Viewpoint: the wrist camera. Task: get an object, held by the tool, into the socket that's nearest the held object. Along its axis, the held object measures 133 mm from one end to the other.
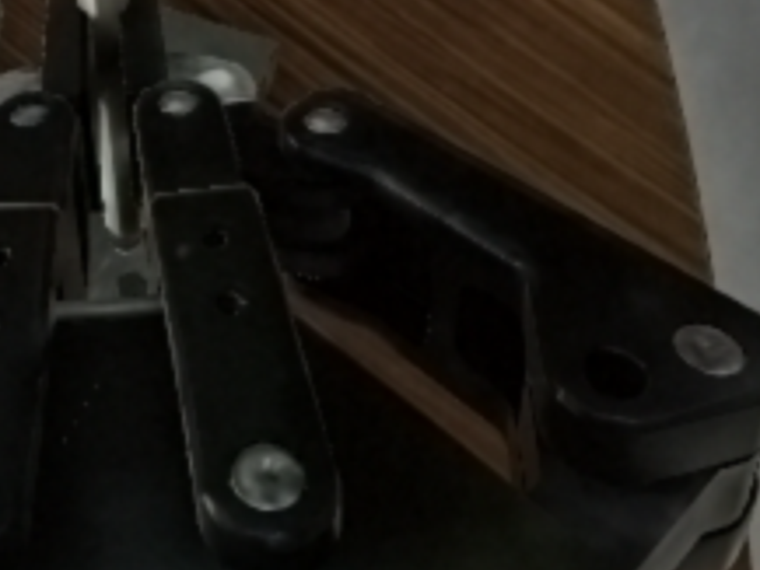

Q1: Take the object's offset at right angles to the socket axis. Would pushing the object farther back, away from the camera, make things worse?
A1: No
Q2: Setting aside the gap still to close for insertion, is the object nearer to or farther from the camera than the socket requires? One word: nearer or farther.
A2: nearer
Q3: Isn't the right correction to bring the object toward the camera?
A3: No
